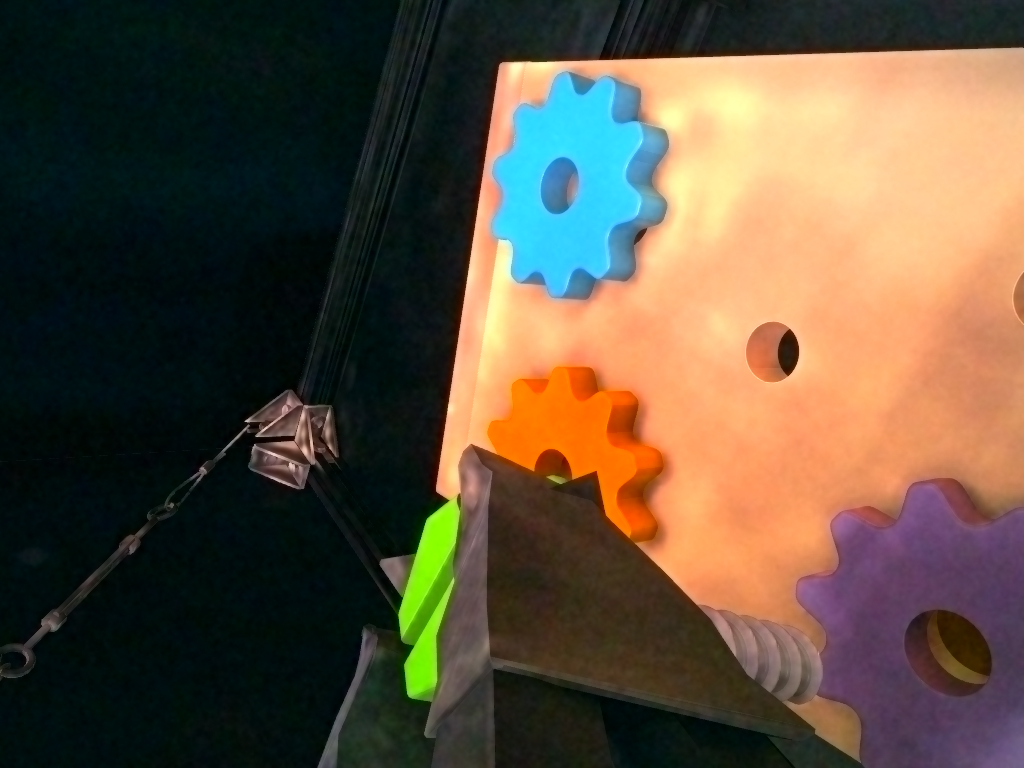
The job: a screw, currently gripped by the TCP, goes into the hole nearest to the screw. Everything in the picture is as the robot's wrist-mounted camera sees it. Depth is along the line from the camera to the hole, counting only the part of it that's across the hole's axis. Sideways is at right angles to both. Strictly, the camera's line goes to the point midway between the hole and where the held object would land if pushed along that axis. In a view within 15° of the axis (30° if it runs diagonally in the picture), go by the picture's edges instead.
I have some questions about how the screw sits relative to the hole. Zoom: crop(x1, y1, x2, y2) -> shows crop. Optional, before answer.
crop(580, 338, 1010, 768)
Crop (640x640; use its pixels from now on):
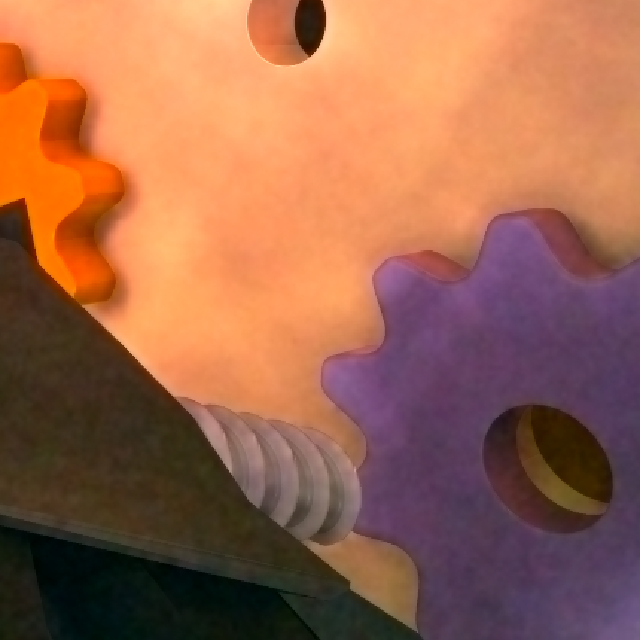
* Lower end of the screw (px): (326, 489)
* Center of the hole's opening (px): (544, 468)
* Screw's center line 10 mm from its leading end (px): (250, 472)
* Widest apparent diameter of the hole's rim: 143 px
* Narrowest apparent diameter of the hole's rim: 110 px
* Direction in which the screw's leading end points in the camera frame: [0.88, 0.29, 0.38]
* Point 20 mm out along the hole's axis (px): (453, 513)
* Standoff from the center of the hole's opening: 24.1 mm
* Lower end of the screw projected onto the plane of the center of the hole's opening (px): (443, 441)
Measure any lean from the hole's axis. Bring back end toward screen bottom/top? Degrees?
Toward screen bottom, 24°
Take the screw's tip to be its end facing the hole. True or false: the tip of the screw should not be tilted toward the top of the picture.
False
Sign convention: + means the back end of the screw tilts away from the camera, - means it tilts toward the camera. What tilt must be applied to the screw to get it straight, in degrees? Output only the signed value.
-4
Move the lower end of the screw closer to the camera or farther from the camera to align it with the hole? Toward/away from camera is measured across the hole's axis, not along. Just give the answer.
Closer
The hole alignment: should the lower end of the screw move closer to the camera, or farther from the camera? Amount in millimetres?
8.9 mm closer
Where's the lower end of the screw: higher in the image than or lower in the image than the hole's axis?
Higher
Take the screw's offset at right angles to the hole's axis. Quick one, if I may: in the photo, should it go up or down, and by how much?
Down, 6.6 mm
